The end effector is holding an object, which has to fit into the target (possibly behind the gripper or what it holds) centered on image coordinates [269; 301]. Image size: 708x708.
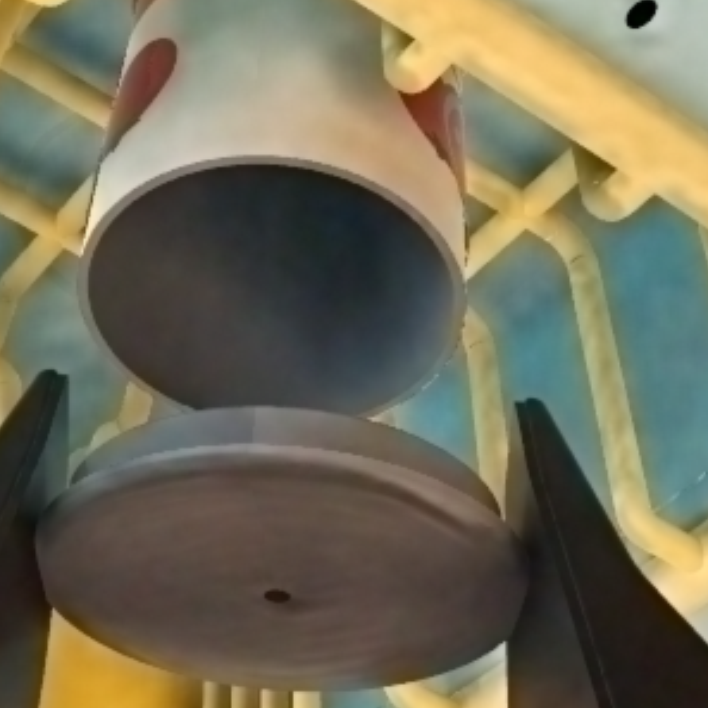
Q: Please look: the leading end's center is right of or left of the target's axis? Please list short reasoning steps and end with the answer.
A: Leading end at [282, 519], target at [269, 301]
Gap along the axis ≈ 35.4 mm
Pushed straight in, it lands at [299, 260]
Its miss has a component of 27.0 px right
Scale that way ≈ 8.89 px/mm
Offset = 27.0 / 8.89 = 3.0 mm
Final answer: right

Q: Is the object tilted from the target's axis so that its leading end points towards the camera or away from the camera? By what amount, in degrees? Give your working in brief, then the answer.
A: Leading end at [282, 519]
10 mm back along its center line: [276, 620]
If it were straight, that would be at [276, 610]
The difference has a component of 12.0 px away from the camera
At about 6.68 px/mm, that's 12.0 / 6.68 = 1.8 mm
Its rear end leans asin(1.8 / 10) = 10° that way, so its leading end points towards the camera
Final answer: towards, 10°

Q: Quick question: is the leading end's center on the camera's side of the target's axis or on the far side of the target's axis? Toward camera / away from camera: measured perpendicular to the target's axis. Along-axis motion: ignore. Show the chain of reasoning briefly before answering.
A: Leading end at [282, 519], target at [269, 301]
Gap along the axis ≈ 35.4 mm
Pushed straight in, it lands at [299, 260]
Its miss has a component of 43.6 px towards the camera
Scale that way ≈ 6.4 px/mm
Offset = 43.6 / 6.4 = 6.8 mm
Final answer: camera's side

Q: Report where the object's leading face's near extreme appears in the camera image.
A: [293, 404]

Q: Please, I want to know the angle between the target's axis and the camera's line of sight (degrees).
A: 45°

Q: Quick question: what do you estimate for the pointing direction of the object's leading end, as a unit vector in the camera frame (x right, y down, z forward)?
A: [0.08, -0.73, 0.68]

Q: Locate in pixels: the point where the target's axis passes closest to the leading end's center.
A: [247, 561]
